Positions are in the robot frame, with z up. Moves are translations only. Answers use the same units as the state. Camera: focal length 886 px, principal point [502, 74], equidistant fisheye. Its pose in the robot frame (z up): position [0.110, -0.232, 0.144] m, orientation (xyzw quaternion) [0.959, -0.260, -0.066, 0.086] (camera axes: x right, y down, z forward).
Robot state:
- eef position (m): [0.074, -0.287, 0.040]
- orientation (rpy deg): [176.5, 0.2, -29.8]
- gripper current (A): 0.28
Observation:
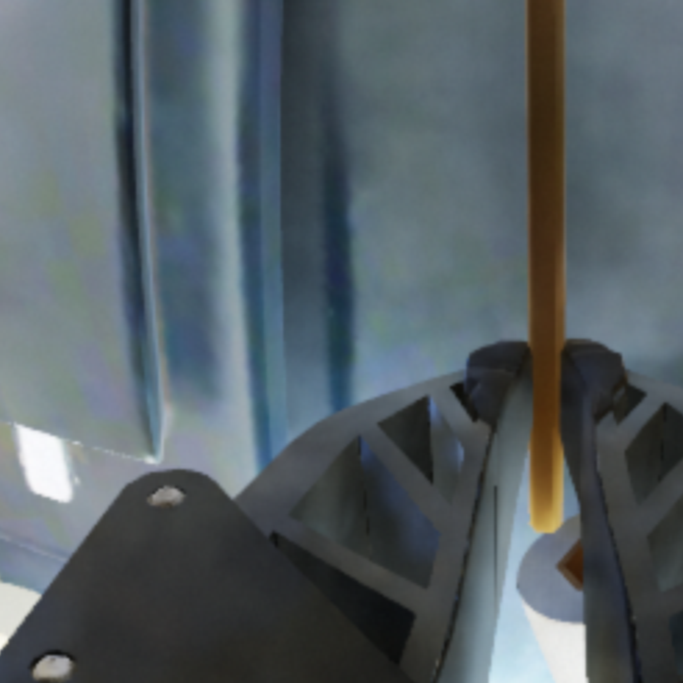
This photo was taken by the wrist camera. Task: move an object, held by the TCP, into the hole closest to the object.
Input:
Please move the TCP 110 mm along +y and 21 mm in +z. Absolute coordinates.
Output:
[0.074, -0.177, 0.061]

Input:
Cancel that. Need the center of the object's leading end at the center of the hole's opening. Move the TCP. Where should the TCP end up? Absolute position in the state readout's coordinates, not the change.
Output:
[0.081, -0.292, 0.047]
